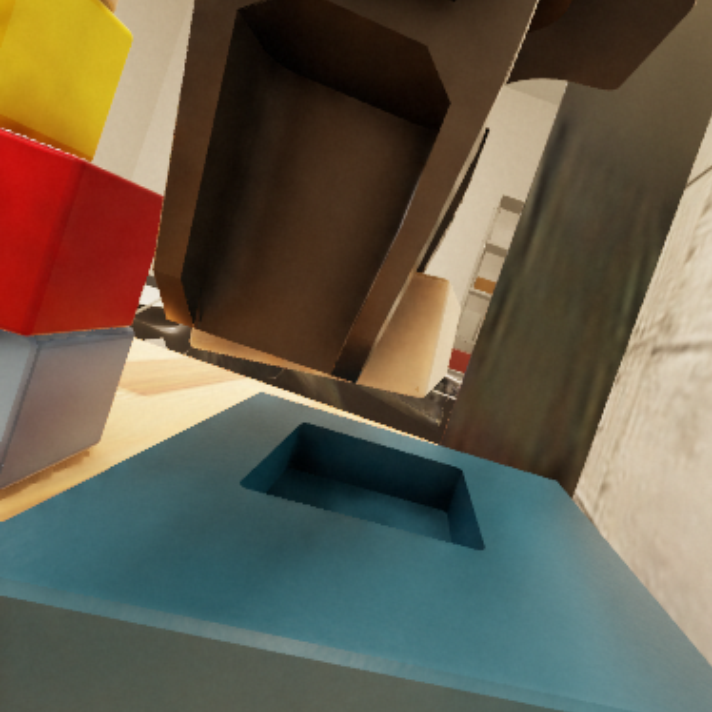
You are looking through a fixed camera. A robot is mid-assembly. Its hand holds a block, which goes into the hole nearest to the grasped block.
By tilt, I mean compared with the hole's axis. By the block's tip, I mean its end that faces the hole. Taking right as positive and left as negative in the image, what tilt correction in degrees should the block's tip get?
-6.8°
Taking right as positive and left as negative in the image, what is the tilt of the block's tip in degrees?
6.8°
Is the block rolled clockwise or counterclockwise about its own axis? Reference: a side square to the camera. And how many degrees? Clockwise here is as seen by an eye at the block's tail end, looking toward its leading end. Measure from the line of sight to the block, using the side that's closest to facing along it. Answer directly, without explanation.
Clockwise, 16.5°
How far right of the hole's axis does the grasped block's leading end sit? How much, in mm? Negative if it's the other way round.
-10
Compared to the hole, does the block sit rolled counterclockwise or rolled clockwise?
Clockwise
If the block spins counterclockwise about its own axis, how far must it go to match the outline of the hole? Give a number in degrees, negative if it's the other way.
9.3
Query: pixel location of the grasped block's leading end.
(343, 365)
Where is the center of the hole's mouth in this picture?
(378, 475)
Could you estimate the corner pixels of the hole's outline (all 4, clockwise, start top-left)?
(235, 485), (303, 421), (461, 468), (486, 552)
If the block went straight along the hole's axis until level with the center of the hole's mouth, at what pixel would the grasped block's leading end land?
(312, 455)
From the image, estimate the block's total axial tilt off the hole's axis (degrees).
6.9°
